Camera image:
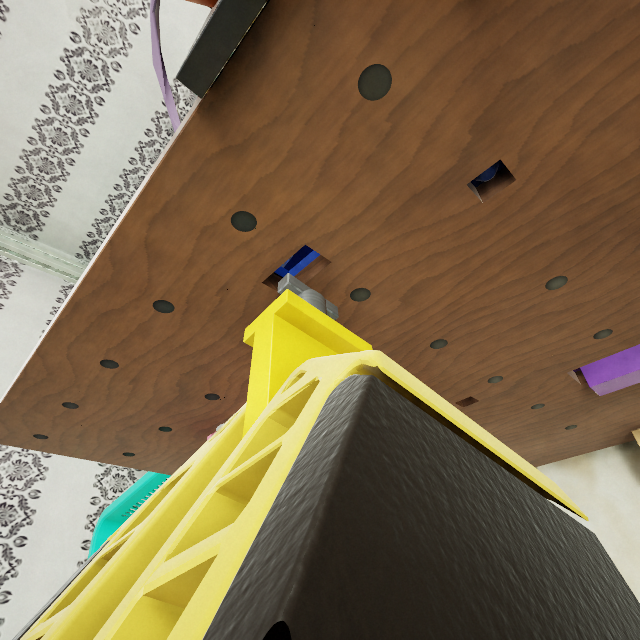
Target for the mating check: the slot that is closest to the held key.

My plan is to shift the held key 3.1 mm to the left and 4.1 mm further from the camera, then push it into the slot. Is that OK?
No. Tilt the held key's tail end 11° further from the camera, pivoting on its leading end. Then make that move, and slide it straight in.
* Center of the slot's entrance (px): (295, 272)
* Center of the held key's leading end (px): (308, 295)
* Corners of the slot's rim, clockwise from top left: (262, 282), (305, 244), (331, 261), (287, 296)
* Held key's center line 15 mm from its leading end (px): (310, 338)
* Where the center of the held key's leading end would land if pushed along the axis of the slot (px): (307, 260)
